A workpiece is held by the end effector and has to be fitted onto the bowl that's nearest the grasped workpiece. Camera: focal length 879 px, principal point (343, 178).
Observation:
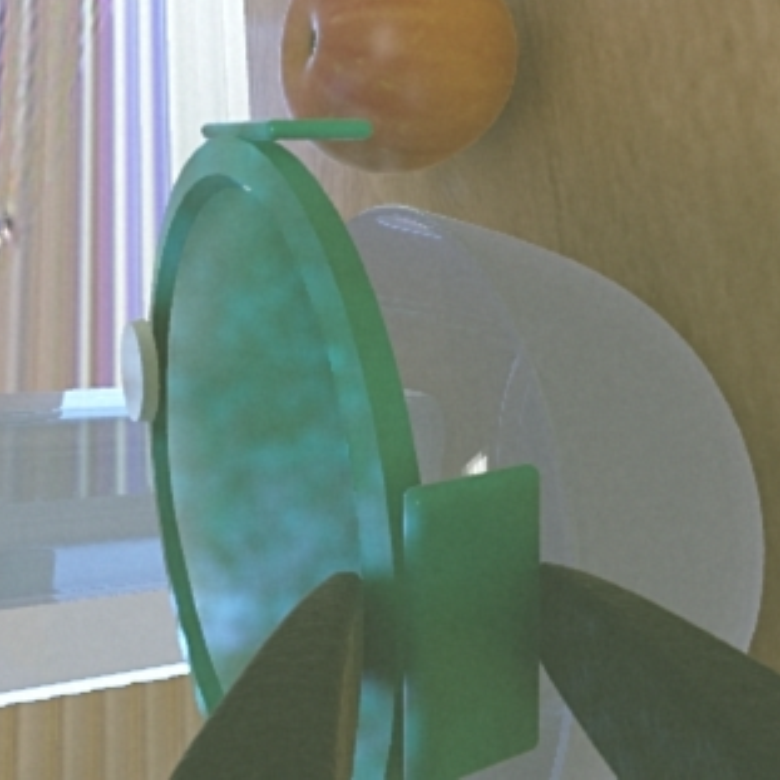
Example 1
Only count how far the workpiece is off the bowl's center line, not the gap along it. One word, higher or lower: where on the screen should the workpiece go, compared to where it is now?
lower
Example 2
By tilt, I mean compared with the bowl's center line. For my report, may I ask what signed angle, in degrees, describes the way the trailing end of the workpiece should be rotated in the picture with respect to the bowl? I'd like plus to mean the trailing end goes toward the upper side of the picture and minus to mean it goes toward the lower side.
+6°
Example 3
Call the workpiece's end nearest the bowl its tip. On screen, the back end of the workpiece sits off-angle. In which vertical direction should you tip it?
Up
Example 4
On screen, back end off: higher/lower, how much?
Lower, 6°
